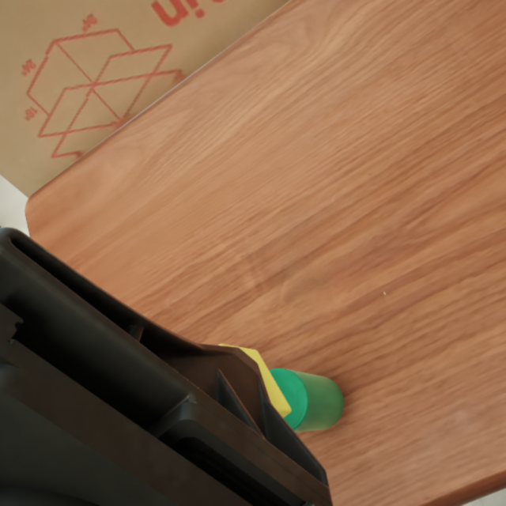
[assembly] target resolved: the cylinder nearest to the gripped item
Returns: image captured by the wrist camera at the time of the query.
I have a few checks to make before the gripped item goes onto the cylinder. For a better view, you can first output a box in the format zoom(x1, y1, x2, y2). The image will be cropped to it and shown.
zoom(180, 320, 350, 490)
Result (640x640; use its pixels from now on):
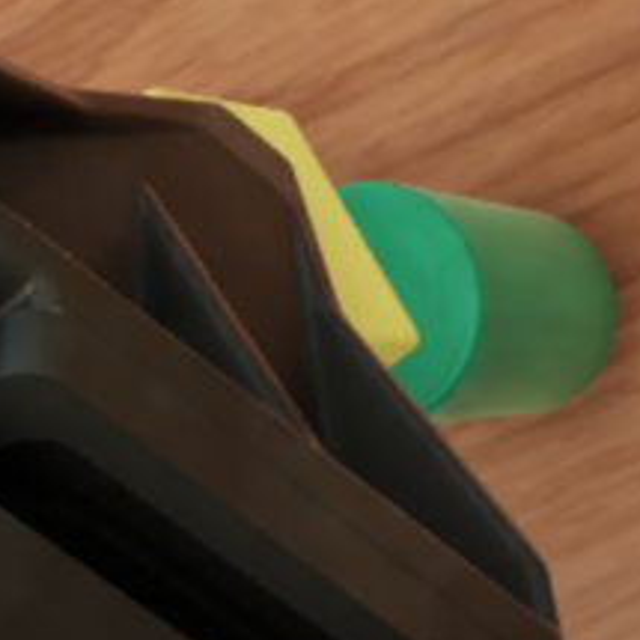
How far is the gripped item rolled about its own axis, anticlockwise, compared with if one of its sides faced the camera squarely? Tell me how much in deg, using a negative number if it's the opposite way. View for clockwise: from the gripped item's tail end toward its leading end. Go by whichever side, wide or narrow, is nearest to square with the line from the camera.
+32
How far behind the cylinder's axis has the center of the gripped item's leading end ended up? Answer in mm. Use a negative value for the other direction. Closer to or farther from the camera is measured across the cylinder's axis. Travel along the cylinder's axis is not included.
+3.0
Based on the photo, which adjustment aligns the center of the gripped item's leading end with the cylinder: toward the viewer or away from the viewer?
Toward
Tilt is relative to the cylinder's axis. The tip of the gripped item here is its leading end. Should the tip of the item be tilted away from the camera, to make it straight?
Yes
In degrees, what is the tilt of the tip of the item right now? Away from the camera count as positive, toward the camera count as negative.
-5°
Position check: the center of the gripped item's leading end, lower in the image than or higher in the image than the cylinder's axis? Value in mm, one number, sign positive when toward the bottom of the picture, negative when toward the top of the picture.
-0.5
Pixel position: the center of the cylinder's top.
(366, 302)
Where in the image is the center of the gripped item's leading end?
(263, 295)
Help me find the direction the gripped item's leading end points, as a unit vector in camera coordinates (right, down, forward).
[0.51, 0.24, 0.83]
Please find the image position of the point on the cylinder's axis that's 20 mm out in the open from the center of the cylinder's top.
(297, 300)
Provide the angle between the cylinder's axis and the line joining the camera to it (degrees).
23°
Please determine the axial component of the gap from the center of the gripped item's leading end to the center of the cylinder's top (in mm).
22.7 mm
